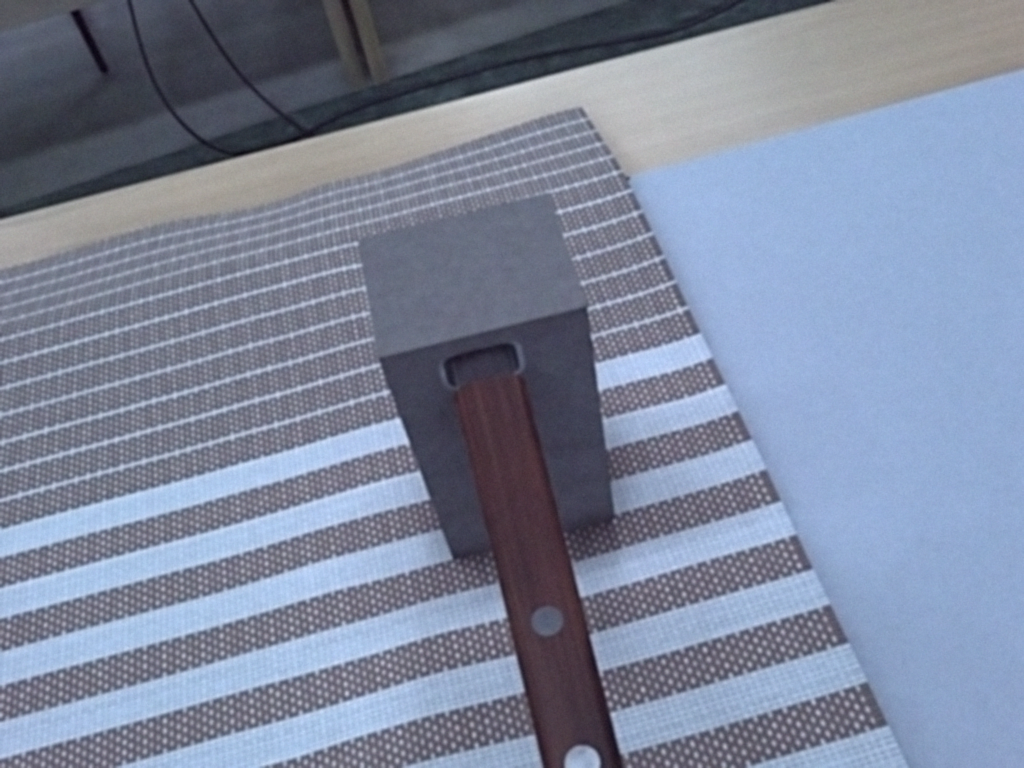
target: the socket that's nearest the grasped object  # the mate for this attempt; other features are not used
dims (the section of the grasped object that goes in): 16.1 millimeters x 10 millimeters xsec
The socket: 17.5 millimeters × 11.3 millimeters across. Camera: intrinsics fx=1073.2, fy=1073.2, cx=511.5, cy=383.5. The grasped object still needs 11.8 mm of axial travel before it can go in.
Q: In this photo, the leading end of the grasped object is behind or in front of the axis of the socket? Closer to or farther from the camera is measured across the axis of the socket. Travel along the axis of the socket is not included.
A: In front

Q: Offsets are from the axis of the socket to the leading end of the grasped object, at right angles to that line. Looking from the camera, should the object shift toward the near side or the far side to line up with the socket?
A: Far side

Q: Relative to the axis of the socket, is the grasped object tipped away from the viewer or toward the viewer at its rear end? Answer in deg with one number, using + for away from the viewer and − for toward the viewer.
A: 0

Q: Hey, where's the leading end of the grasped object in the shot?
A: (489, 388)

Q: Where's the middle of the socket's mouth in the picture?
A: (481, 365)

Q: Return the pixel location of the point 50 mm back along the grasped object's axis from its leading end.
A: (537, 581)

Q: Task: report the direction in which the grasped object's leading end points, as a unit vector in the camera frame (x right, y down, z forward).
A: [-0.20, -0.74, 0.64]

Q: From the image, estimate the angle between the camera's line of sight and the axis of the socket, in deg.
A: 49°

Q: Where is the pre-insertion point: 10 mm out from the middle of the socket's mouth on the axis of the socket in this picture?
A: (489, 397)

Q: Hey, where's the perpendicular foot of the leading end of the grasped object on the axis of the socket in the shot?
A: (491, 403)
